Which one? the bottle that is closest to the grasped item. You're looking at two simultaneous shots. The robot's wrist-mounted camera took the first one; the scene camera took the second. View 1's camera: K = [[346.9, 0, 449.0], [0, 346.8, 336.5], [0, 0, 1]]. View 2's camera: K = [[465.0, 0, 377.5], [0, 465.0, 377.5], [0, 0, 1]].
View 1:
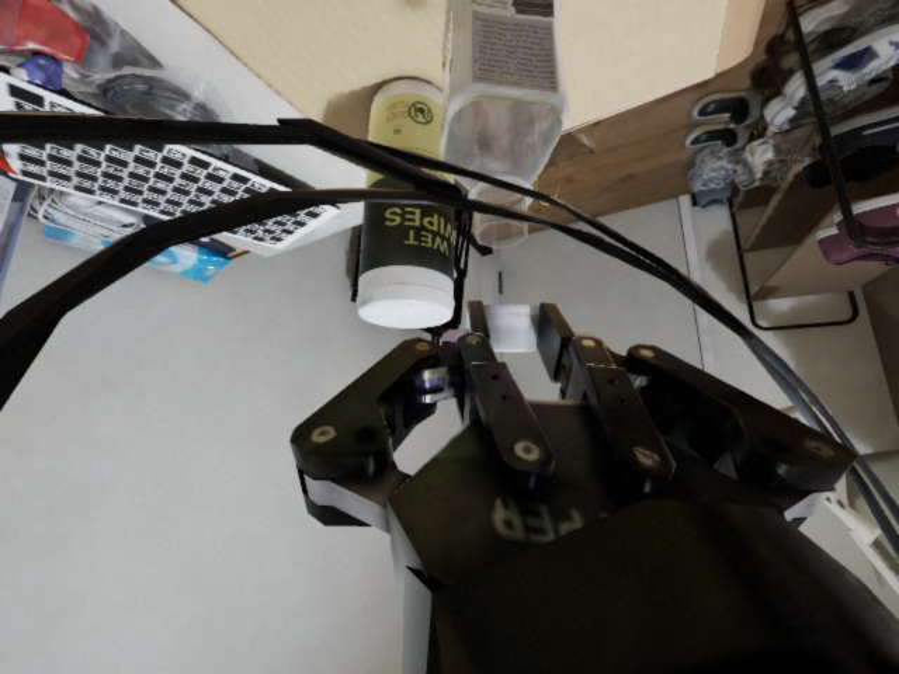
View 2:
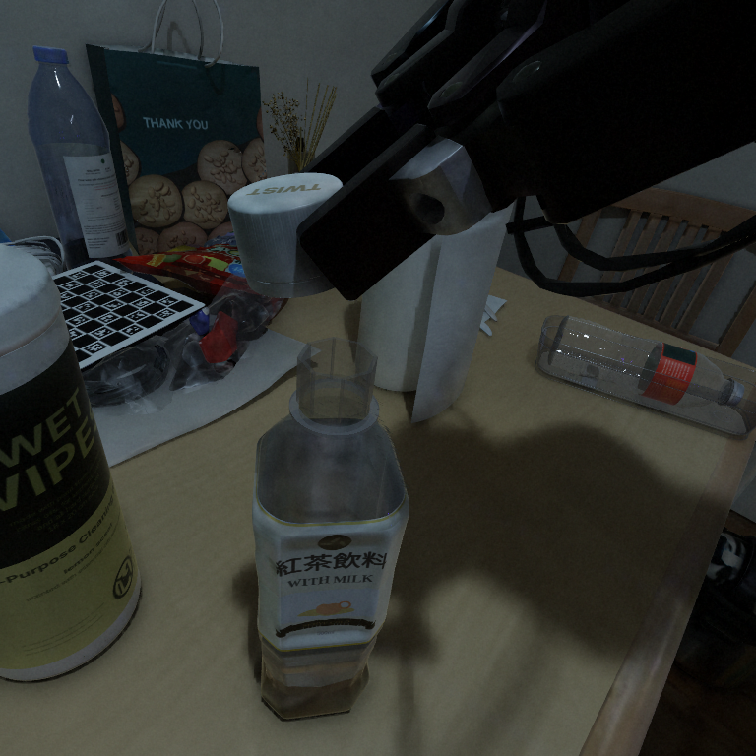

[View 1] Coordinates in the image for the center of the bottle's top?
(501, 235)

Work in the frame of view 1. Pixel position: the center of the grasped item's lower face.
(506, 307)

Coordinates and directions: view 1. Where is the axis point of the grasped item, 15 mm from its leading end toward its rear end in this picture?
(506, 336)

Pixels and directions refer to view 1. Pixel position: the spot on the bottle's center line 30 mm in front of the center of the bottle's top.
(502, 293)

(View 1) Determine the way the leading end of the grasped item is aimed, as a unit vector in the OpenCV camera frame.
[0.01, -1.00, -0.01]

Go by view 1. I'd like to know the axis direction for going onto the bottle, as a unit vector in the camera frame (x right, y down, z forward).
[0.01, -0.97, 0.23]

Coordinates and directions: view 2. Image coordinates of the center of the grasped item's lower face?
(304, 269)

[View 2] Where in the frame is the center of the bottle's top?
(338, 357)

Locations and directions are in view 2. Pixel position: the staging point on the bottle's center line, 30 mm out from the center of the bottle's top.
(345, 271)

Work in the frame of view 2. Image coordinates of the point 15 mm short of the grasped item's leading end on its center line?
(291, 216)

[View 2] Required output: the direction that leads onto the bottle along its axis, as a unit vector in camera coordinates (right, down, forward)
[-0.12, 0.82, 0.56]

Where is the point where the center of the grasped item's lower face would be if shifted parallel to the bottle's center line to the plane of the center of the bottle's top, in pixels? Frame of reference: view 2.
(301, 365)

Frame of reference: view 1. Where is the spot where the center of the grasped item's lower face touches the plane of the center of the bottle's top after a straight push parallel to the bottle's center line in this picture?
(505, 248)

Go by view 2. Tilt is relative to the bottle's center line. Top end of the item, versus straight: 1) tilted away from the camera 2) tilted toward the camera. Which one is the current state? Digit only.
2

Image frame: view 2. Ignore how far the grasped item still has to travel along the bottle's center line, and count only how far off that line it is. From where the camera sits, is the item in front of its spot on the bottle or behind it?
in front

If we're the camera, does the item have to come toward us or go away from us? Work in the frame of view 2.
away from us

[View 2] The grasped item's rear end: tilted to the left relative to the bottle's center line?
Yes

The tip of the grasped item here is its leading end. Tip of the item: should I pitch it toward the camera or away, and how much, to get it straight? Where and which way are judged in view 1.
Away, 14°

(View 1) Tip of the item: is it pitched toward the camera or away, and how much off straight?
Toward, 14°
